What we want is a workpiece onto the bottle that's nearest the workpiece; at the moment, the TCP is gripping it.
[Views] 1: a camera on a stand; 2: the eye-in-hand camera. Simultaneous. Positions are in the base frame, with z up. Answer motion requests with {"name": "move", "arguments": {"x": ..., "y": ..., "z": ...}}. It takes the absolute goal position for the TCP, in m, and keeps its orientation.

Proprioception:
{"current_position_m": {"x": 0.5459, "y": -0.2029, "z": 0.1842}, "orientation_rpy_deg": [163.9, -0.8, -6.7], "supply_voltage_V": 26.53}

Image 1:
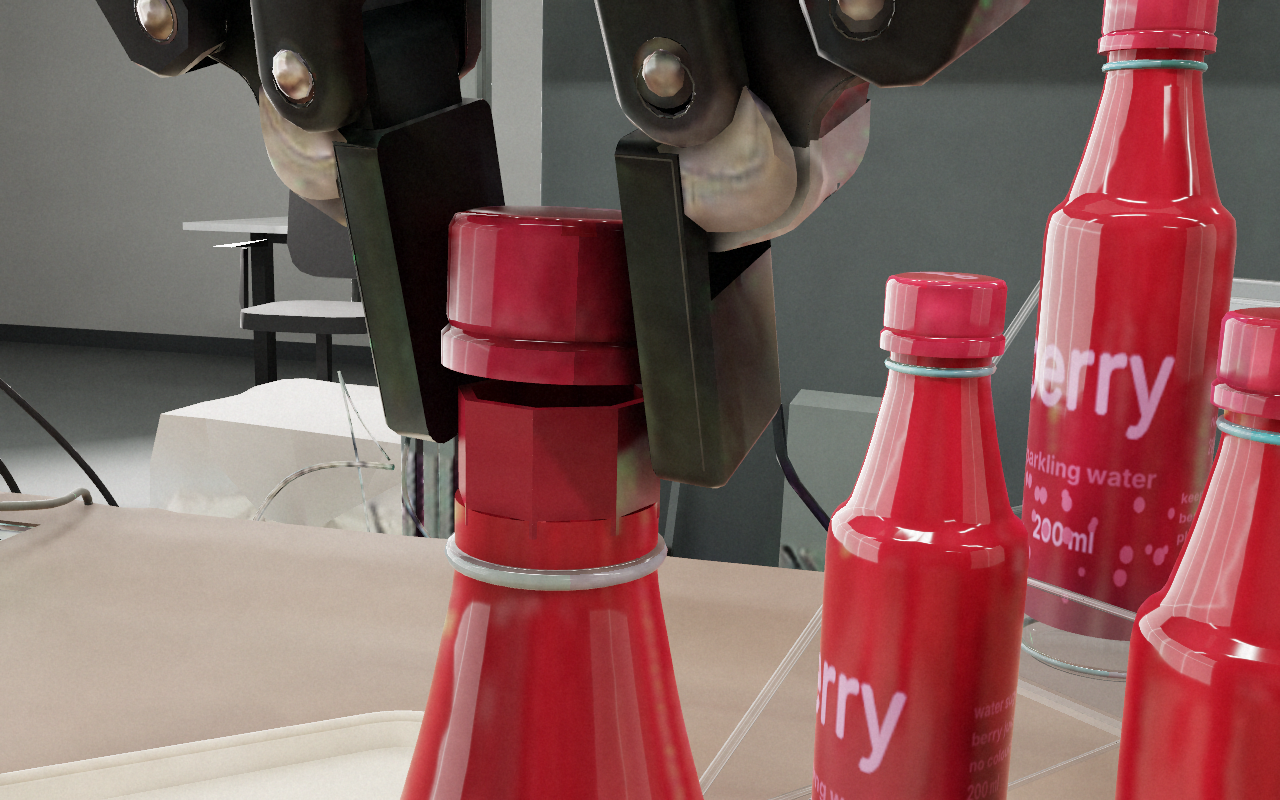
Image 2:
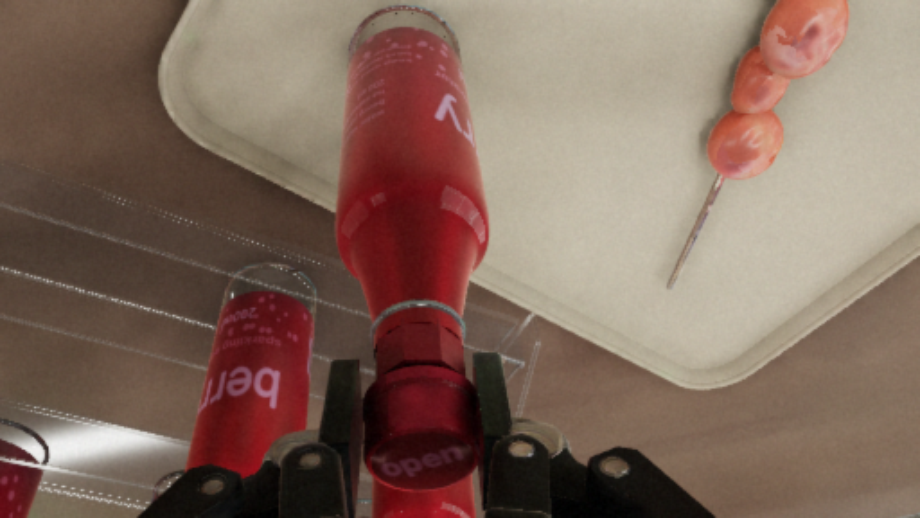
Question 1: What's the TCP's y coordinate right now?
-0.2029 m
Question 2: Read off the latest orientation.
[163.9, -0.8, -6.7]
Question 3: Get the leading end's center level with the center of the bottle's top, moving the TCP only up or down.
{"name": "move", "arguments": {"x": 0.5459, "y": -0.2029, "z": 0.1813}}
